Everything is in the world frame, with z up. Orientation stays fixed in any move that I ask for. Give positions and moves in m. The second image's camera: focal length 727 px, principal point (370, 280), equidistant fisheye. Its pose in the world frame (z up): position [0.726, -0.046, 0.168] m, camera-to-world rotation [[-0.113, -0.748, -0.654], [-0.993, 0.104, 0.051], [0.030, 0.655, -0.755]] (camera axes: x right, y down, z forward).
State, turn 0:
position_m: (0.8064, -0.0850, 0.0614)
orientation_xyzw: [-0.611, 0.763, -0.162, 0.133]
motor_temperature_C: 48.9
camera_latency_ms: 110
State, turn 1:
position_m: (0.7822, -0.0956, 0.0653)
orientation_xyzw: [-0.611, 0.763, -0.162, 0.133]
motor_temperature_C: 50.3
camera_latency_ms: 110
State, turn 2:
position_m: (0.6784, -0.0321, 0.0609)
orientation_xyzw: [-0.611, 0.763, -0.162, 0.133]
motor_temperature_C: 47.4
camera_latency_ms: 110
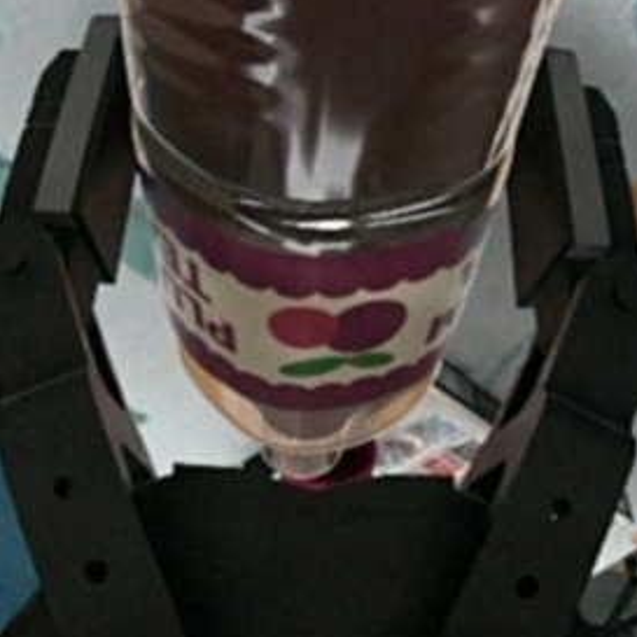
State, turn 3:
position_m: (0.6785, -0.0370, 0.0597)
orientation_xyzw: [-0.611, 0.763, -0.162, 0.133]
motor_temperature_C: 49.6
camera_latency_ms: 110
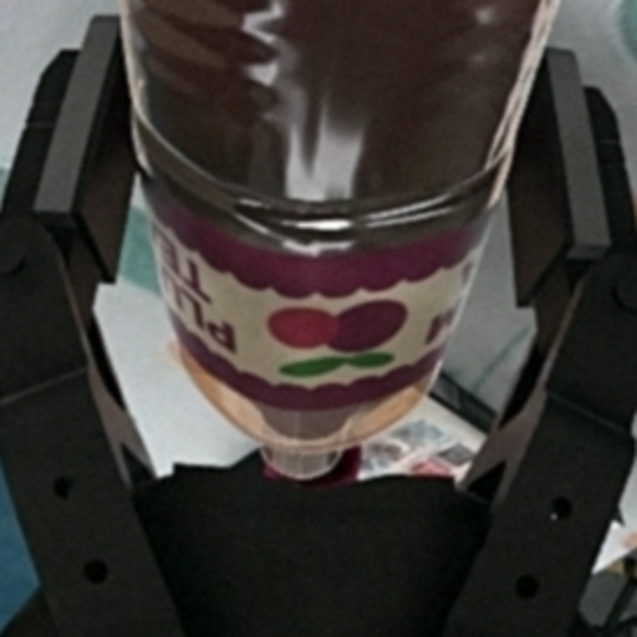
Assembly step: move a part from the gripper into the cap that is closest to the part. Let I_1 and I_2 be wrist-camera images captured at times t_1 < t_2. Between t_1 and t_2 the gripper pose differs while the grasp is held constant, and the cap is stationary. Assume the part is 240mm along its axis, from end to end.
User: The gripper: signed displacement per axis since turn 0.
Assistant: (-0.1279, 0.0480, -0.0017)

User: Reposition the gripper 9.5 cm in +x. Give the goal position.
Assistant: (0.7735, -0.0370, 0.0597)
